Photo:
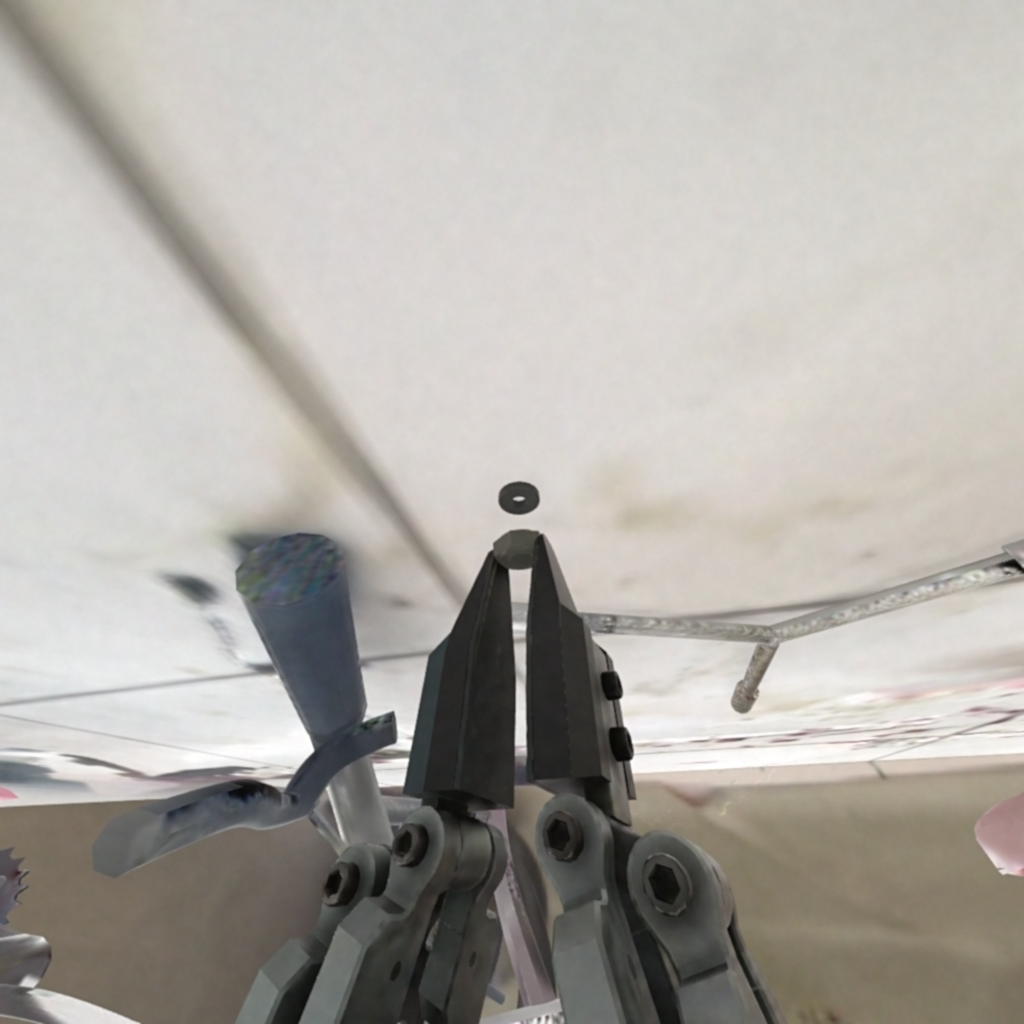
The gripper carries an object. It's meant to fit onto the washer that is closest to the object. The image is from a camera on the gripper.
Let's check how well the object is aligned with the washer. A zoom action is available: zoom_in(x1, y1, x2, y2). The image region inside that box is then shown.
zoom_in(460, 440, 590, 570)
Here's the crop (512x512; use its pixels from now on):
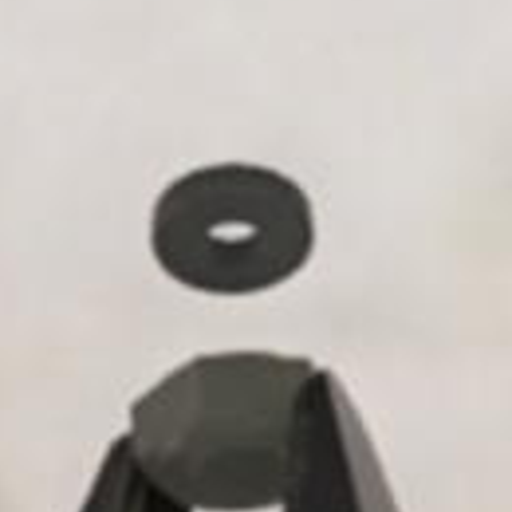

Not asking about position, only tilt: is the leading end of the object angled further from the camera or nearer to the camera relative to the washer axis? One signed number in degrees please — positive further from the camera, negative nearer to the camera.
-6.5

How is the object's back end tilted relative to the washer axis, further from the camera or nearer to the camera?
Further

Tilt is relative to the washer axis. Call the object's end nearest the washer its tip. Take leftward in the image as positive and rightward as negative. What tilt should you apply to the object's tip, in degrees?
-3.3°

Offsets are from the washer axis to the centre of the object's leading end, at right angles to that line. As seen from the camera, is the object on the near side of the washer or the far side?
far

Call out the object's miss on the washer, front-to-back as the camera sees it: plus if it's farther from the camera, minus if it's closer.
+3.0 mm
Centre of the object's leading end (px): (236,395)
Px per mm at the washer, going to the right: 12.7
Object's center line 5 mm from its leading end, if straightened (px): (238,451)
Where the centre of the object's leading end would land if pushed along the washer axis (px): (231,270)
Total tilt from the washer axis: 7.3 deg
